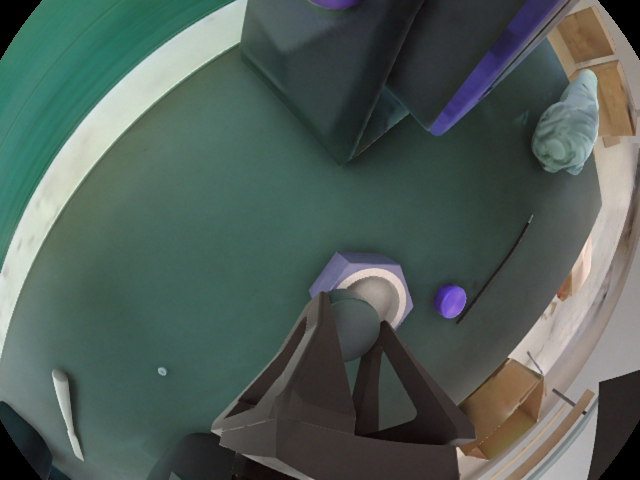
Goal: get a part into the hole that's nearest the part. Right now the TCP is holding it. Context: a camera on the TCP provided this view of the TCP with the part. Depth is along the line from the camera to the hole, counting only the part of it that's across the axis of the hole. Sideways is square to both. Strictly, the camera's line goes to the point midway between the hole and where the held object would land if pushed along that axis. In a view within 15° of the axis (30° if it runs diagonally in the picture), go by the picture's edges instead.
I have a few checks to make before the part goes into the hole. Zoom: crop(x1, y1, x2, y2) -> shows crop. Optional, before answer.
crop(210, 190, 420, 400)
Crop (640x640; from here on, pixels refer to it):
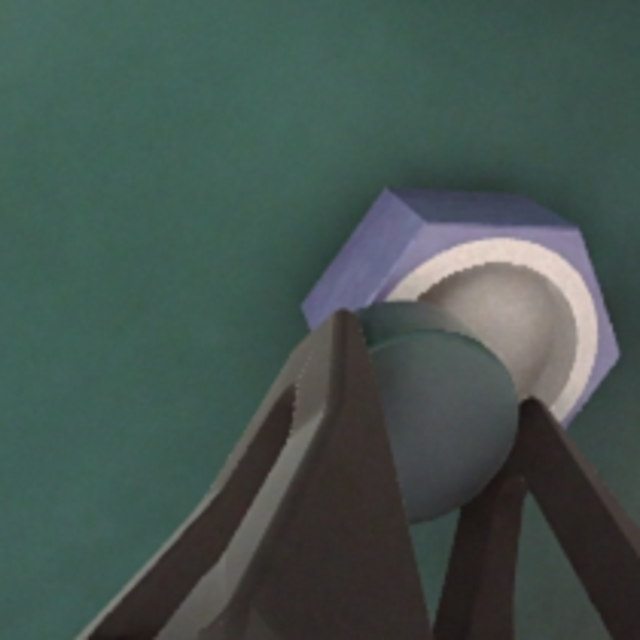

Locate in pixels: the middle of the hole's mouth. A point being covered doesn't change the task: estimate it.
x=484, y=361

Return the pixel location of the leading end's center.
x=390, y=396

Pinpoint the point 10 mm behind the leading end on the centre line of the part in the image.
x=405, y=422

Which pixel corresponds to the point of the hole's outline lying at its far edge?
x=528, y=428

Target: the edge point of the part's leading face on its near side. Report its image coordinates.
x=334, y=320

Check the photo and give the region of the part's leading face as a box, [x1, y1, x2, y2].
[286, 299, 488, 483]

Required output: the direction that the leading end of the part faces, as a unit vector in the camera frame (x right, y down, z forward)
[-0.20, -0.16, 0.97]

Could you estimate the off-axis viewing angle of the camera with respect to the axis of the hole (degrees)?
34

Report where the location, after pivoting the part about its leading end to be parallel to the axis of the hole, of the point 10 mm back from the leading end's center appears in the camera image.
x=405, y=423

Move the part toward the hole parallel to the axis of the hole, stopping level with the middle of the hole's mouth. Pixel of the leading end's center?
x=389, y=394

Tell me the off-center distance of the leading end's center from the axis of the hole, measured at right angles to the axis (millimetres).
19.0
